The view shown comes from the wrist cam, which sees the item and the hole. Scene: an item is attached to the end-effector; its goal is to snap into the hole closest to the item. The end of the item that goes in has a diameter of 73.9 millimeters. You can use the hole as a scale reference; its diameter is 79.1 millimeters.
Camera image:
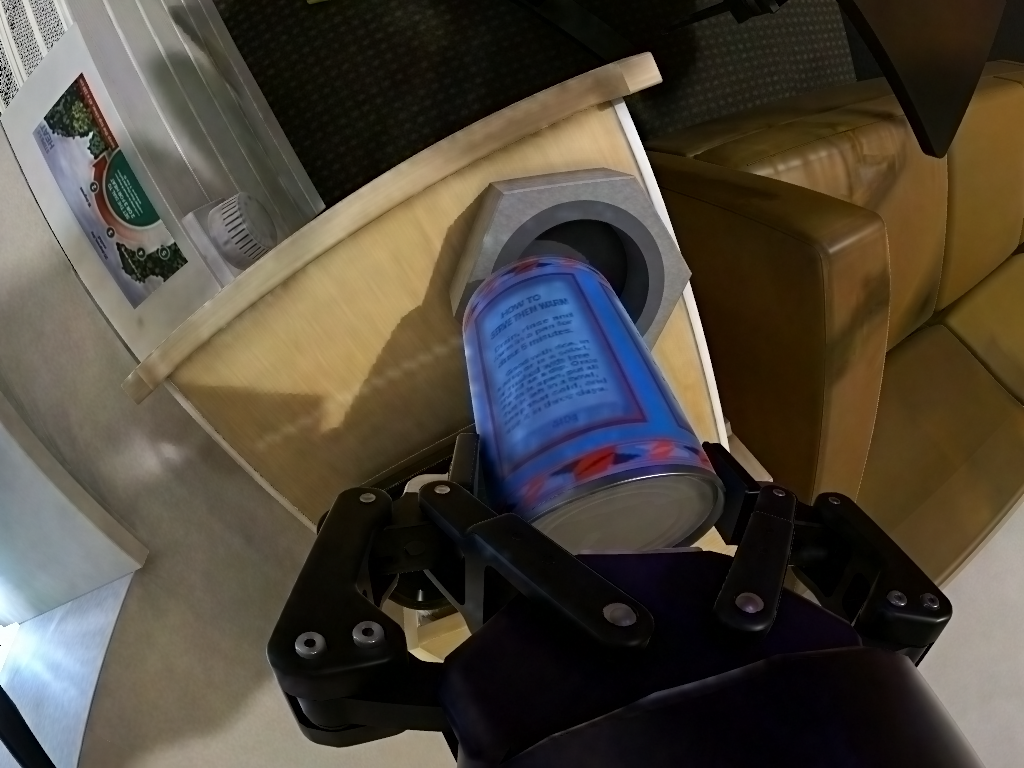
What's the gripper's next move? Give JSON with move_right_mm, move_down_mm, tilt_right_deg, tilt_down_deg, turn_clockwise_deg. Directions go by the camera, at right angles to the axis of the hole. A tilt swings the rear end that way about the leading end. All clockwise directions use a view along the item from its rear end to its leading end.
{"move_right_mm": 27.9, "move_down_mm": -4.6, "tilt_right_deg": 1, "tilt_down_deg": -13, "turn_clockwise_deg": 0}
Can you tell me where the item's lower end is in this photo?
[540, 323]
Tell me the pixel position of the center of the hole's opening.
[581, 292]
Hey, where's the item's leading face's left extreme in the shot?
[462, 328]
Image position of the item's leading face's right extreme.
[614, 319]
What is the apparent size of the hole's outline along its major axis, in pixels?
148 px
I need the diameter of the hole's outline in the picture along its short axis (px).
132 px
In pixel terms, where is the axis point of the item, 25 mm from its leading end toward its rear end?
[553, 357]
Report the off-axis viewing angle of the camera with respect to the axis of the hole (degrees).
28°
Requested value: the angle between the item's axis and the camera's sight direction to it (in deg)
39°
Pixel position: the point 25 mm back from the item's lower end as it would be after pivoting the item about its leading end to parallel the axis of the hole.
[554, 347]
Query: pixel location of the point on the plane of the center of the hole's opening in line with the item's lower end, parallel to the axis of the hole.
[529, 304]
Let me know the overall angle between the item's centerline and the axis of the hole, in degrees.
13°
